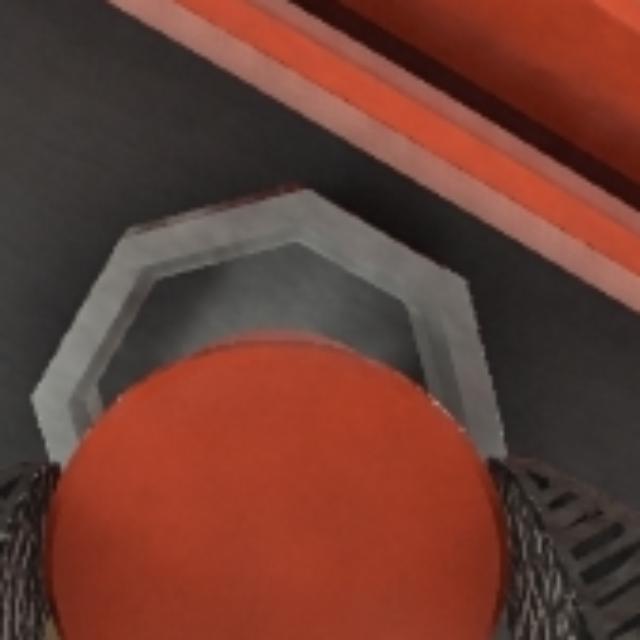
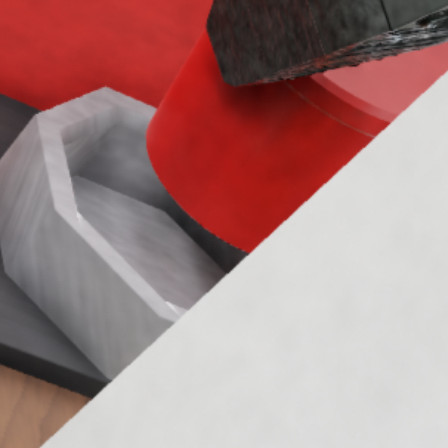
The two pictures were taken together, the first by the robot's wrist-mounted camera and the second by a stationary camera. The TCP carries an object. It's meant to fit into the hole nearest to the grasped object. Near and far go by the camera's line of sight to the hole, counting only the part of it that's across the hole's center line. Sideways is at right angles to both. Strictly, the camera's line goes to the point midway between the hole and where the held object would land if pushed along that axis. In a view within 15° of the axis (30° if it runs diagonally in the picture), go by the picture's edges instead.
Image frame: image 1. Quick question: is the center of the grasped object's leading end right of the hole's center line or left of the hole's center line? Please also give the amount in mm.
left, 0.2 mm
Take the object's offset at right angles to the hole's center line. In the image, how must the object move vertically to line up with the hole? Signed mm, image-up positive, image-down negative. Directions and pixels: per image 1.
+2.0 mm
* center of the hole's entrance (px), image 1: [271, 428]
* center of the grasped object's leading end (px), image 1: [275, 468]
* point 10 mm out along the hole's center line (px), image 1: [276, 450]
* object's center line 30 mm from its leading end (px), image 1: [275, 562]
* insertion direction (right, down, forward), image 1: [-0.06, -0.02, 1.00]
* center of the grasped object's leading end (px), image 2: [234, 183]
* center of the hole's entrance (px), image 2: [190, 219]
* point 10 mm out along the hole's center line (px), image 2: [226, 175]
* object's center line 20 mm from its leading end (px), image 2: [306, 92]
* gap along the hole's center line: 10.3 mm
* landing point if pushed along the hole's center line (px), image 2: [196, 229]
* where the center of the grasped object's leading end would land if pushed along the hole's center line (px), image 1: [270, 444]
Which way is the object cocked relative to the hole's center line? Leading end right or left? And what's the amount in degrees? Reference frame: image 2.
right, 1 degree
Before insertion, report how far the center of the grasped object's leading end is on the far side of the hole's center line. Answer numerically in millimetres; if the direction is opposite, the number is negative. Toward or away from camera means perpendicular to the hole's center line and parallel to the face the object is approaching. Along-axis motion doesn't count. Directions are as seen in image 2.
-1.0
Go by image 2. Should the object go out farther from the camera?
Yes
